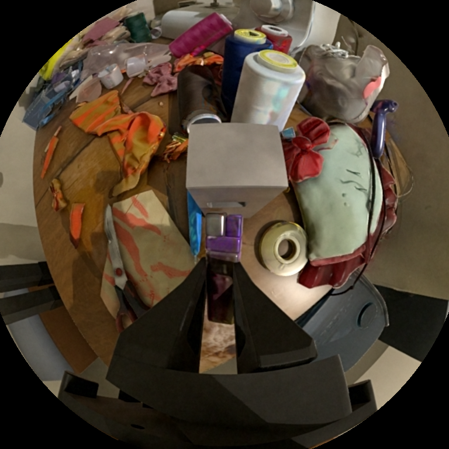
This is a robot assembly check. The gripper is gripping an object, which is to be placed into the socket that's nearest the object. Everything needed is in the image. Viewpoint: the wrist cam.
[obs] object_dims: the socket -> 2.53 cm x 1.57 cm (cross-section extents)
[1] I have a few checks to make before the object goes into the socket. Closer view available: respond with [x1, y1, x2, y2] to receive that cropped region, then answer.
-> [150, 160, 370, 380]
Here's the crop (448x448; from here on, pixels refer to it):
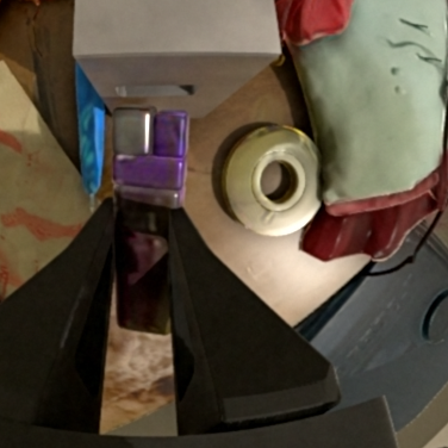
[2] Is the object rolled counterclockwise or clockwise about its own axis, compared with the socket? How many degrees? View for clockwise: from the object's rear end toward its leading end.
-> counterclockwise, 12 degrees
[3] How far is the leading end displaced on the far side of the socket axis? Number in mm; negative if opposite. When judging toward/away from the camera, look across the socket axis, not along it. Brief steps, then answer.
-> Leading end at [150, 106], socket at [157, 91]
Gap along the axis ≈ 5.8 mm
Pushed straight in, it lands at [150, 87]
Its miss has a component of 3.8 px closer to the camera
Scale that way ≈ 0.7 px/mm
Offset = 3.8 / 0.7 = 5.4 mm
So: -5.4
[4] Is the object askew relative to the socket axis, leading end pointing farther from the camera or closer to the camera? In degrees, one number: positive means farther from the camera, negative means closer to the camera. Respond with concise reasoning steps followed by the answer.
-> If it were straight, the object would be seen about 80° from end-on
It's seen about 96° from end-on
Its rear end leans 96 - 80 = 16° farther from the camera, so its leading end points closer to the camera
So: -16
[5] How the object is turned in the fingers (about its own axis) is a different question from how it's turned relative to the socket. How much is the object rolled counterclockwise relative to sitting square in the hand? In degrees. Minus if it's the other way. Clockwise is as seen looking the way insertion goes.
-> +11
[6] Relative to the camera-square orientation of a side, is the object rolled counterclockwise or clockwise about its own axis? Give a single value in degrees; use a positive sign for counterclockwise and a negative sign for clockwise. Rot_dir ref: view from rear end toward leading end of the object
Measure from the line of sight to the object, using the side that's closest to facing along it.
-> +11
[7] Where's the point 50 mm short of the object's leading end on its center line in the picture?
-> [147, 255]
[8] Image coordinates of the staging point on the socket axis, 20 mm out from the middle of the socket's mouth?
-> [159, 154]
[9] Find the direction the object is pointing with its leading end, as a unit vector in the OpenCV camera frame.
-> [0.03, -0.99, -0.17]
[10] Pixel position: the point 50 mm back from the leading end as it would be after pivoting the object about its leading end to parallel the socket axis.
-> [155, 272]
